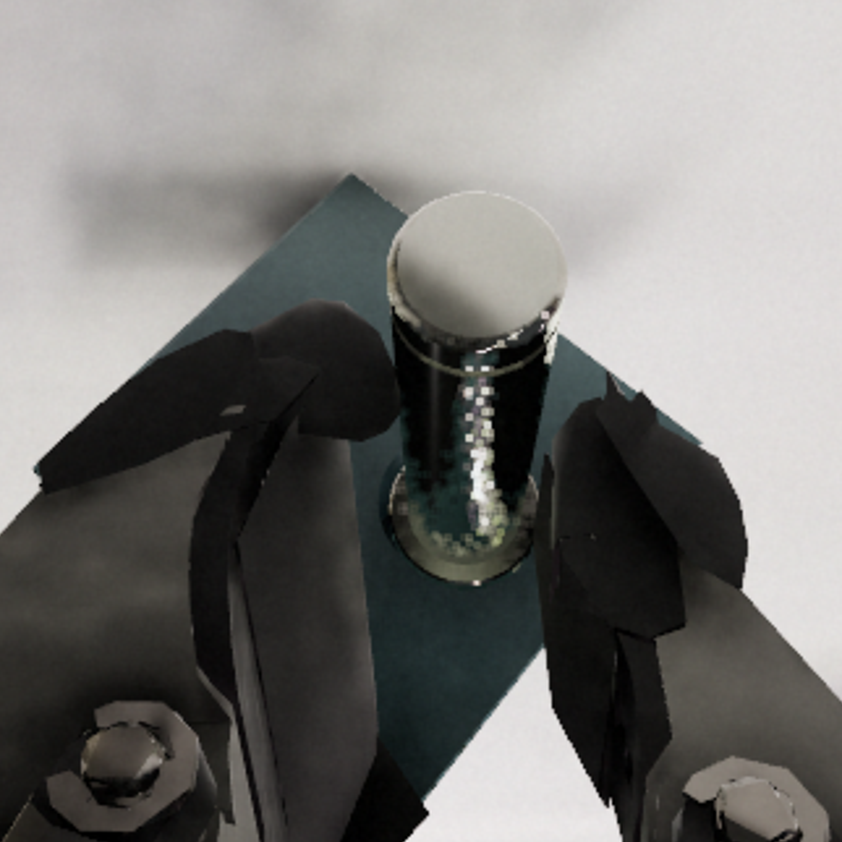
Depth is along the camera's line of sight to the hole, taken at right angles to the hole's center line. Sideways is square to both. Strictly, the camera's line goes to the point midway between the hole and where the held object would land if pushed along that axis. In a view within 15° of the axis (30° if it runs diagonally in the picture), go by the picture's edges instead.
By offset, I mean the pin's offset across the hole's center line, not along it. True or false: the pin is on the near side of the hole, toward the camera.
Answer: True
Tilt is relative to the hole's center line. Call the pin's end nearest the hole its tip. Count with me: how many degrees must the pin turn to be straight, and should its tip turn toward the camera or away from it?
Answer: 3 degrees, toward the camera.
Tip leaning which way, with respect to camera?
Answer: Away from the camera.
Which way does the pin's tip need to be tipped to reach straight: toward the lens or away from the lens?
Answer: Toward the lens, by 3°.
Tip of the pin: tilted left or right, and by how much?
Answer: Right by 5°
